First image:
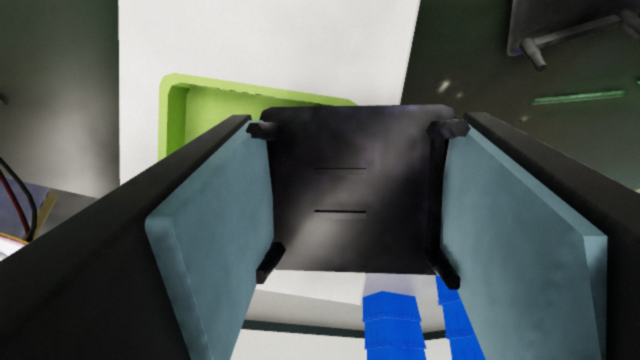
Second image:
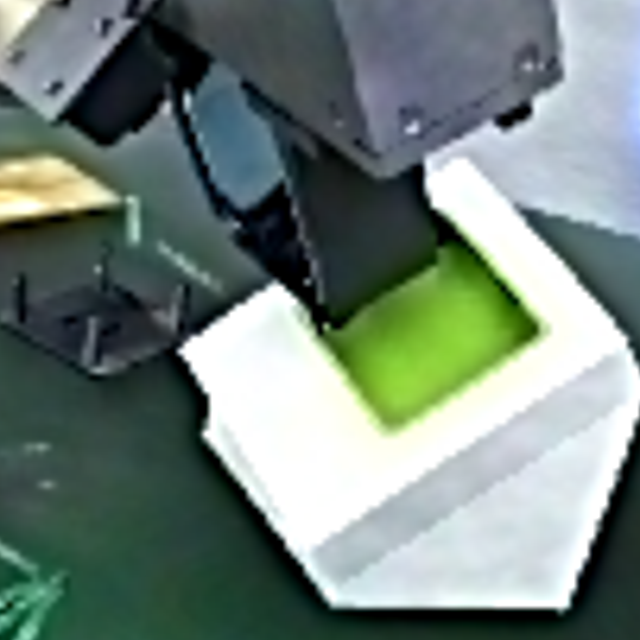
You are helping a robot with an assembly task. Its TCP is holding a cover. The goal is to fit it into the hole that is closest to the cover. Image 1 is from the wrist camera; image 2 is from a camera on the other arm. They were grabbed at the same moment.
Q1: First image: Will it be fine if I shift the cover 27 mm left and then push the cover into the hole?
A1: No. Tilt the cover's tail end 3° right and 5° down in the image, pivoting on its leading end. Roll it 9° clockwise, as seen from its tail end. Then make that move, and slide it straight in.
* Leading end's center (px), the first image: (353,190)
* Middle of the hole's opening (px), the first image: (252,175)
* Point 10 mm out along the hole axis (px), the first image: (242,183)
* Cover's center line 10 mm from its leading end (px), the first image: (353,198)
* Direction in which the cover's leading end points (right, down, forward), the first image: [0.10, -0.14, 0.99]
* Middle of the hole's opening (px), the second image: (417,318)
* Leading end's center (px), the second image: (338,231)
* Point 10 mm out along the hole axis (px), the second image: (401,293)
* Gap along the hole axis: 11 mm
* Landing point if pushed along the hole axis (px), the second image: (356,258)
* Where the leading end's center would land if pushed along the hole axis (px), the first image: (350,180)
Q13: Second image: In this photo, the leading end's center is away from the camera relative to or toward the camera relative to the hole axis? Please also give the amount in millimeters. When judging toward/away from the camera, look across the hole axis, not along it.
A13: 27 mm away
